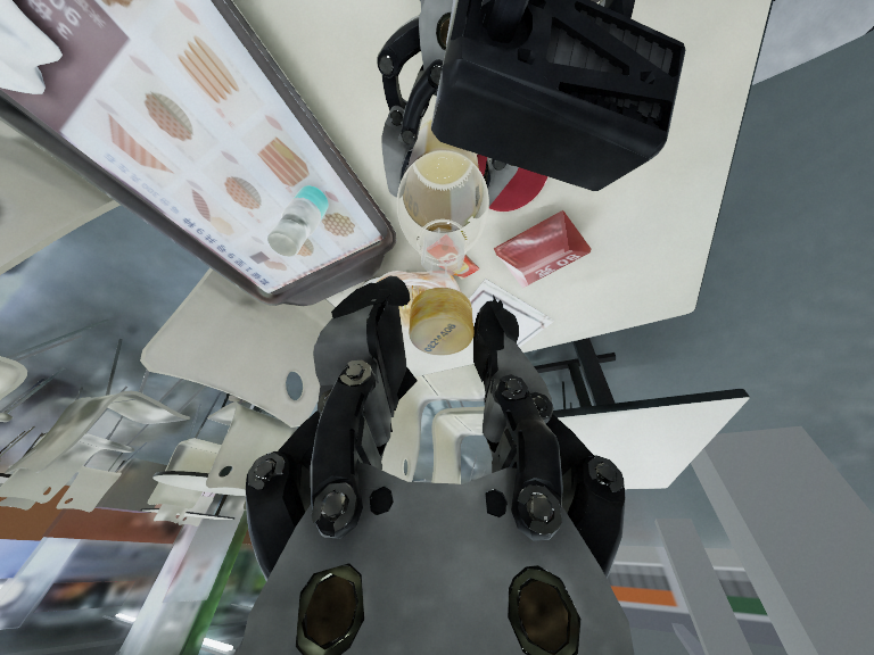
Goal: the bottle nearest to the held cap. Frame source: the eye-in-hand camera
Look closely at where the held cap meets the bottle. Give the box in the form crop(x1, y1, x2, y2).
crop(350, 220, 520, 390)
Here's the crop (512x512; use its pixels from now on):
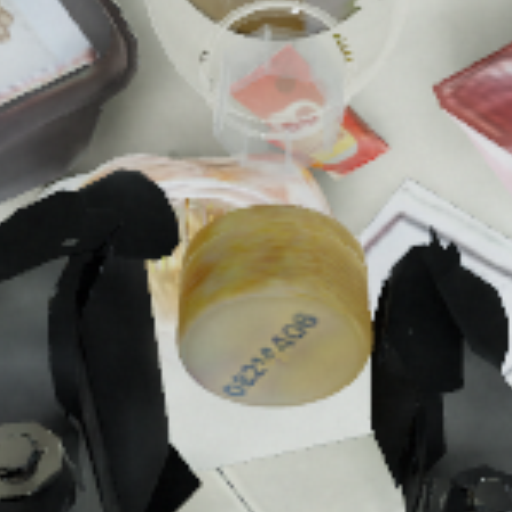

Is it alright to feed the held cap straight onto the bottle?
Not yet. Move the held cap 4.4 mm closer to the camera. Then slide it straight on.
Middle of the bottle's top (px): (278, 124)
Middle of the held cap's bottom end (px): (273, 271)
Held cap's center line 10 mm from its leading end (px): (274, 319)
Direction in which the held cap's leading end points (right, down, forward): [0.01, -0.76, 0.65]
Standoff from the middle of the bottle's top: 32.5 mm
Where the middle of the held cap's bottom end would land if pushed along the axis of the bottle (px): (276, 144)
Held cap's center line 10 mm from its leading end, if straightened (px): (272, 319)
